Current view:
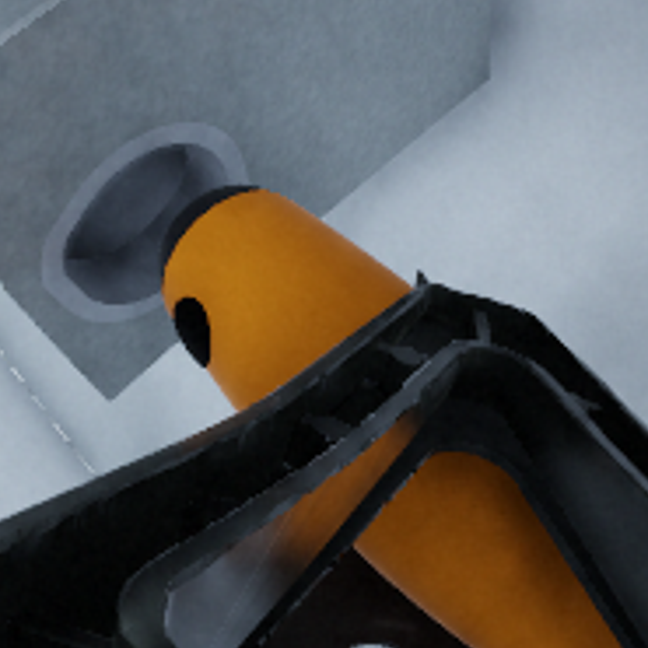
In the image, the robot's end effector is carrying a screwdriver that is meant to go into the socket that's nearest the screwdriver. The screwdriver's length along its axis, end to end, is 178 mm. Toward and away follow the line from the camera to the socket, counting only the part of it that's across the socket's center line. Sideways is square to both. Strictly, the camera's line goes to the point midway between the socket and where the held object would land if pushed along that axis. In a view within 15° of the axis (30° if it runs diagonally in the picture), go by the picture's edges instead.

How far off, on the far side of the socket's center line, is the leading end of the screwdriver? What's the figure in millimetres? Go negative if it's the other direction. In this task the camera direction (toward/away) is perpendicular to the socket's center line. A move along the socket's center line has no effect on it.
-3.7
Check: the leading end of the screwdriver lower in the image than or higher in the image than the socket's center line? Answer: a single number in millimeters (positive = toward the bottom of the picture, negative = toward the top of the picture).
-4.6
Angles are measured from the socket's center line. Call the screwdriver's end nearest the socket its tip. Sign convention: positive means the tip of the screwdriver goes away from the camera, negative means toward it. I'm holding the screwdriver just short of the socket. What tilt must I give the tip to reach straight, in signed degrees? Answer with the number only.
-7
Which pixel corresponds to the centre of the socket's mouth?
(153, 227)
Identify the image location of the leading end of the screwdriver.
(211, 238)
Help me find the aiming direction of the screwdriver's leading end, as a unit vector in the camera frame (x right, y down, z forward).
[-0.64, -0.57, 0.51]
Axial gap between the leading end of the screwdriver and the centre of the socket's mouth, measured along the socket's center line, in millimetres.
11.9 mm
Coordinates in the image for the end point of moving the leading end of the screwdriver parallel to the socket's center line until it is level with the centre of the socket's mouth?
(163, 194)
